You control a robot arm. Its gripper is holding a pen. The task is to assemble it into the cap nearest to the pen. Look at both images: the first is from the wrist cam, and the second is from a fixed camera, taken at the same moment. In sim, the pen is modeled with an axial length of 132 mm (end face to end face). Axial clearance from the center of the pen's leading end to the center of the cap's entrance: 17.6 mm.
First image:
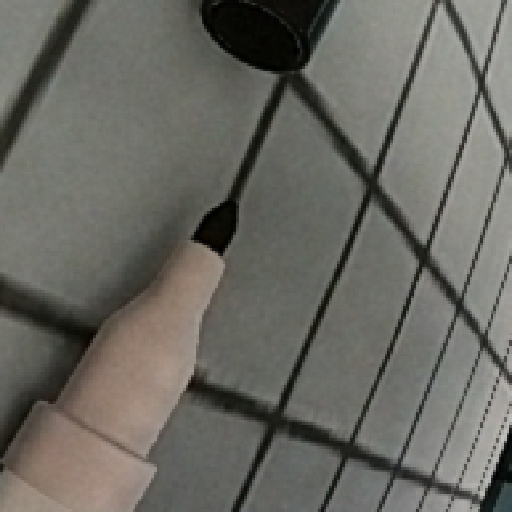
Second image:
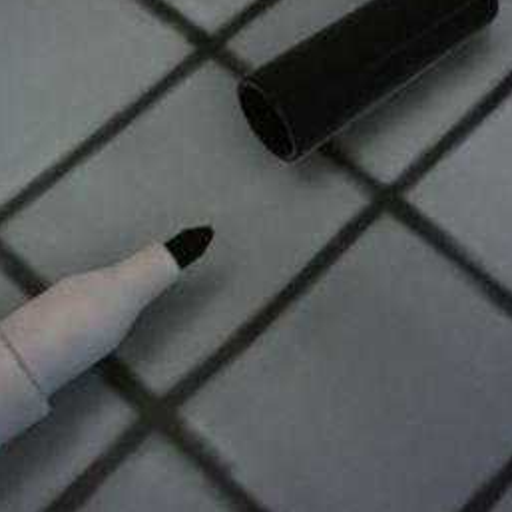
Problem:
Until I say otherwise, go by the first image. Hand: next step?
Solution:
Move the pen 7.8 mm to the left and 6.5 mm toward the viewer. Then slide it straight in.
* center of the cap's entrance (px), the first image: (253, 35)
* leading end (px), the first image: (232, 202)
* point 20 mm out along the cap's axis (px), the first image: (173, 169)
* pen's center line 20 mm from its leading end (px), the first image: (148, 347)
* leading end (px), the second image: (211, 230)
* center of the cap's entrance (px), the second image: (265, 121)
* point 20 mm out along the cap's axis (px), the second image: (156, 193)
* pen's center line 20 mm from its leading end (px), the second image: (91, 312)
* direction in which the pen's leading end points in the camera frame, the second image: [0.80, -0.54, 0.25]
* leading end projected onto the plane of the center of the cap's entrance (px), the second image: (309, 162)
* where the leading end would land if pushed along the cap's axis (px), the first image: (294, 89)
